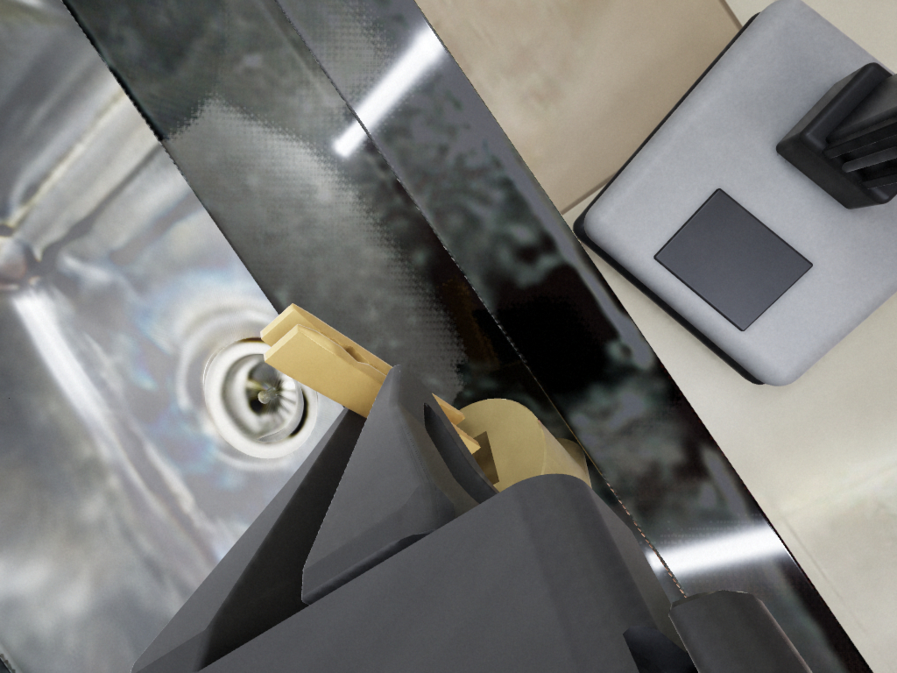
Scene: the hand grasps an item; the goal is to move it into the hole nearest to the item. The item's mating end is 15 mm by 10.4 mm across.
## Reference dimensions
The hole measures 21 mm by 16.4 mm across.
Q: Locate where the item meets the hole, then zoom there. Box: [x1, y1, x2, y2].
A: [360, 360, 560, 560]
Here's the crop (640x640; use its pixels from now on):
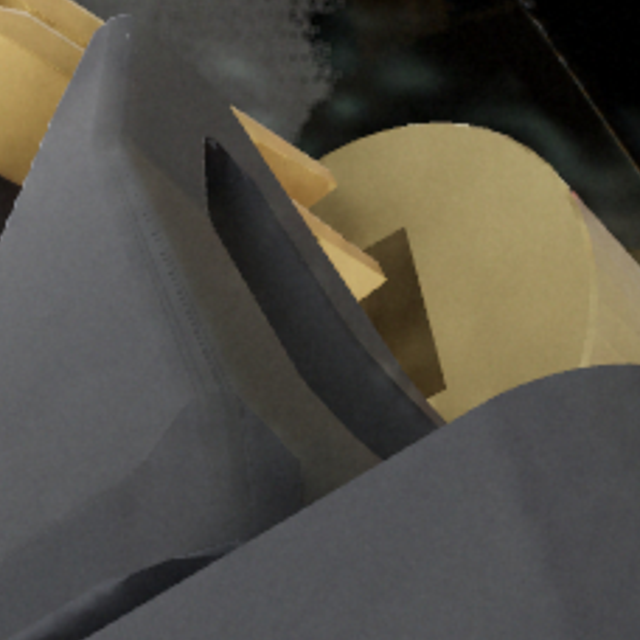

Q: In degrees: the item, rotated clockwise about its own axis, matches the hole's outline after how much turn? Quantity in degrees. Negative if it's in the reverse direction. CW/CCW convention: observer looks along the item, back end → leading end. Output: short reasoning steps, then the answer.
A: Across its leading end, its midline runs from (281, 280) to (357, 223)
Matched to the hole, that would run from (279, 274) to (359, 229)
So it's rolled about 8° anticlockwise
Answer: +8

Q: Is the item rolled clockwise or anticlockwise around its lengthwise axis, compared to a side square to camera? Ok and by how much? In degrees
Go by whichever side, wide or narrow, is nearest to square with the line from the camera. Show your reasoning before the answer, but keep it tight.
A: Across its leading end, its midline runs from (281, 280) to (357, 223)
Square to the camera, that would run from (294, 295) to (343, 209)
So it's rolled about 28° clockwise
Answer: 28 deg clockwise

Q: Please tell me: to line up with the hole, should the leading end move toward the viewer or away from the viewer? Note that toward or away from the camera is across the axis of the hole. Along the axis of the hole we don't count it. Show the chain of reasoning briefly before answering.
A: Leading end at (319, 252), hole at (358, 339)
Gap along the axis ≈ 5.8 mm
Pushed straight in, it lands at (349, 278)
Its miss has a component of 45.7 px away from the viewer
Scale that way ≈ 6.82 px/mm
Offset = 45.7 / 6.82 = 6.7 mm
Answer: toward

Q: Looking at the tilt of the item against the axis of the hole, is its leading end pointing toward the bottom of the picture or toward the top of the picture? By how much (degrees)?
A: 6 deg up

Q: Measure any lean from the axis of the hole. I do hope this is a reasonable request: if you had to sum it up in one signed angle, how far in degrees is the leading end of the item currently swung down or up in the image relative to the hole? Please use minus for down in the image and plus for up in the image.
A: +6°

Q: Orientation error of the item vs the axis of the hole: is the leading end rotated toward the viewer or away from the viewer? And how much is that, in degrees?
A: 12 deg away

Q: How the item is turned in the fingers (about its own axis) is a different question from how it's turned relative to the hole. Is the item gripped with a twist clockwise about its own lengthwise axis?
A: no

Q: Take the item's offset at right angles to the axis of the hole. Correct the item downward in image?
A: Yes

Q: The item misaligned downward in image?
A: No

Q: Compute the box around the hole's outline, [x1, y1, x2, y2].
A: [281, 226, 446, 461]

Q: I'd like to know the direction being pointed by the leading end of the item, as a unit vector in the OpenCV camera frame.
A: [0.52, 0.46, 0.72]

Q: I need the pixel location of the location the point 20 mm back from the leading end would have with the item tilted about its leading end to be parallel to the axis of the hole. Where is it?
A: (206, 152)

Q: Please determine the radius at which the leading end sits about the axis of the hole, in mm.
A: 7.9
